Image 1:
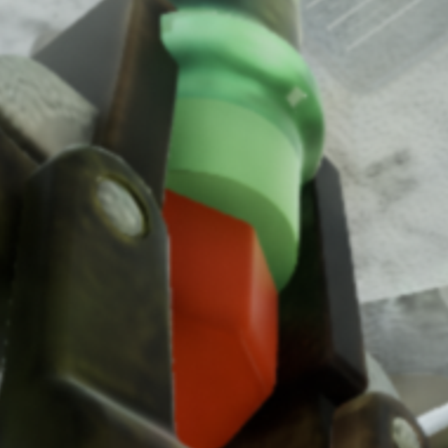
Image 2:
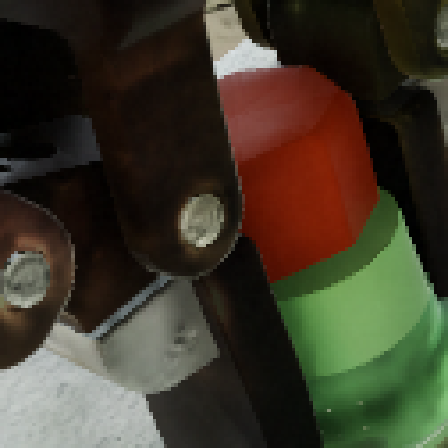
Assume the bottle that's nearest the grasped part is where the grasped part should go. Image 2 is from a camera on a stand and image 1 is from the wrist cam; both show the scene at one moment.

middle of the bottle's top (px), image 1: (185, 254)
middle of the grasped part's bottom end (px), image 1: (153, 285)
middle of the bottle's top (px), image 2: (302, 237)
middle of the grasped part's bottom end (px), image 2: (269, 220)
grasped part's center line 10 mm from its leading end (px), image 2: (244, 143)
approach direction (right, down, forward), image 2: [0.33, 0.76, 0.56]
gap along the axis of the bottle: 1.5 mm
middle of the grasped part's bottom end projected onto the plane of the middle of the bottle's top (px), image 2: (273, 231)
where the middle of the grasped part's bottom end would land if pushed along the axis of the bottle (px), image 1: (154, 274)
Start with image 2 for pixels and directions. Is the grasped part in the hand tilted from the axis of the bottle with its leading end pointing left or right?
left
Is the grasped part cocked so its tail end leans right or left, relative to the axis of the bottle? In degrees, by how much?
right, 4°
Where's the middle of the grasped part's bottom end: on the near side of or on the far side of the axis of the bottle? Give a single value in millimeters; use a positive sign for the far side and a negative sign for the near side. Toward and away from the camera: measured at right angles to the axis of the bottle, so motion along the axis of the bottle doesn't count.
3.4
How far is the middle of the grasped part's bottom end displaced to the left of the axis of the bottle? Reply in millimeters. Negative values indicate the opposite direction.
2.7
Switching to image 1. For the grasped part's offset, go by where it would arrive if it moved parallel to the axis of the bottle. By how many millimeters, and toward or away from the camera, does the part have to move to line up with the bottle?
3.4 mm toward the camera.
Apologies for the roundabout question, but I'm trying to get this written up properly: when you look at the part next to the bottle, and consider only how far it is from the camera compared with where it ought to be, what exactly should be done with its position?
Move it closer to the camera
